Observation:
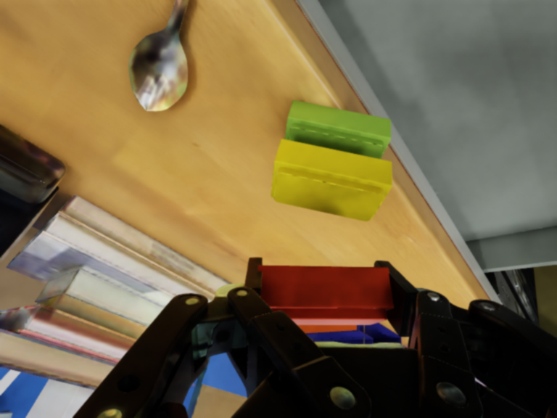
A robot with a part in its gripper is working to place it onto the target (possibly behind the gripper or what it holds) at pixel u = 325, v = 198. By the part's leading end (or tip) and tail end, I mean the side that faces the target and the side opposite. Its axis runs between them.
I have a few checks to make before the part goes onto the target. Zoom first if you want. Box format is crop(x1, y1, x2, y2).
crop(210, 140, 420, 350)
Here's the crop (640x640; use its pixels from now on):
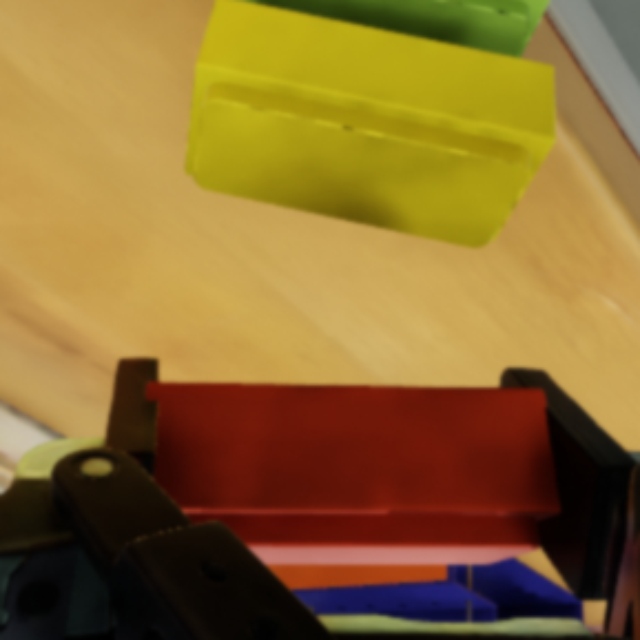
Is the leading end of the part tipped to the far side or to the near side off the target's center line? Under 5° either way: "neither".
near side
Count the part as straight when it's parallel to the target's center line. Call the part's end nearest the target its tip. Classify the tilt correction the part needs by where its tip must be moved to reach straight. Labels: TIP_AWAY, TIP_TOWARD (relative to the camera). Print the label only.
TIP_AWAY
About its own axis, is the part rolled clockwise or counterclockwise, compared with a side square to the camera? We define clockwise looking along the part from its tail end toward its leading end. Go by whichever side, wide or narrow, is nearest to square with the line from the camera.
clockwise
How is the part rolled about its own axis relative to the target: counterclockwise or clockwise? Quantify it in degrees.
0°
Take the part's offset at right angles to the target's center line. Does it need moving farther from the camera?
No.
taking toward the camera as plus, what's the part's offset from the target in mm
-16 mm
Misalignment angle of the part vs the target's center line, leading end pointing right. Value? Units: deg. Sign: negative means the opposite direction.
-11
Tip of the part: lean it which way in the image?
Right
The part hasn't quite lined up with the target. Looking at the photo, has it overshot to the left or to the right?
It has overshot to the right.
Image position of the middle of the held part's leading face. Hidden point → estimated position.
[329, 409]
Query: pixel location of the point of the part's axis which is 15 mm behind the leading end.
[335, 499]
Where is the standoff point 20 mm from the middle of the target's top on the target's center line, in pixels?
[338, 268]
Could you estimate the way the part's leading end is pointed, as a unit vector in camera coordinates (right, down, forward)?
[0.00, -0.89, 0.45]
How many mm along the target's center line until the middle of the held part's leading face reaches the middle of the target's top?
39 mm
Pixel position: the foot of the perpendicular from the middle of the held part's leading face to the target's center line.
[324, 366]
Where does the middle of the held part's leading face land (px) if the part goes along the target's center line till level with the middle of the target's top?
[354, 229]
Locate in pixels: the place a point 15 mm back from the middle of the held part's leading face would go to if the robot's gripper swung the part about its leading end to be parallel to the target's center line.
[317, 493]
